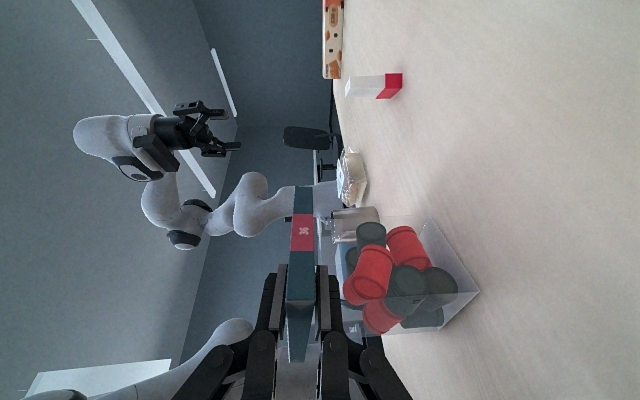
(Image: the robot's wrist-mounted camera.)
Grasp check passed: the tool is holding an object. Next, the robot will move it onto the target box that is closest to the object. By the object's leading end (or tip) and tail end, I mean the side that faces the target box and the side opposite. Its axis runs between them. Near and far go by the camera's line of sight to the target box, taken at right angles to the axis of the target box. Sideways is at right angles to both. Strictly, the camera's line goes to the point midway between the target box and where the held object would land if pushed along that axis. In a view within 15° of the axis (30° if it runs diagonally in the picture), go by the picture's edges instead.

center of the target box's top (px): (320, 279)
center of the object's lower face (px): (308, 280)
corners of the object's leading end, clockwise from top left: (312, 186), (316, 299), (304, 362), (305, 273)
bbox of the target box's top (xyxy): [317, 218, 324, 341]
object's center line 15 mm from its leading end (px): (292, 280)
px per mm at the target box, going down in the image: 1.1
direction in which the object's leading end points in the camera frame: [0.99, 0.04, 0.09]
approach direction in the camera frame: [1.00, -0.05, 0.05]
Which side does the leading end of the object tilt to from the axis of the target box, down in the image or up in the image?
down
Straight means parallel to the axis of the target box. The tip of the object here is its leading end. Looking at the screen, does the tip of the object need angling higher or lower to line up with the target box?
Higher
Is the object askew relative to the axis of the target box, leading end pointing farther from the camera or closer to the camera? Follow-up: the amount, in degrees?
farther, 4°
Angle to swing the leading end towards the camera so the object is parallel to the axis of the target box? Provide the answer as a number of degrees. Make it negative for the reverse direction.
4
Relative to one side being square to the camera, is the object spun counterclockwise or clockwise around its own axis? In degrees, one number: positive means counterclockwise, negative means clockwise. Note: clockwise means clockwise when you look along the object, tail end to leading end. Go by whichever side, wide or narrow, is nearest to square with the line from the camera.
27
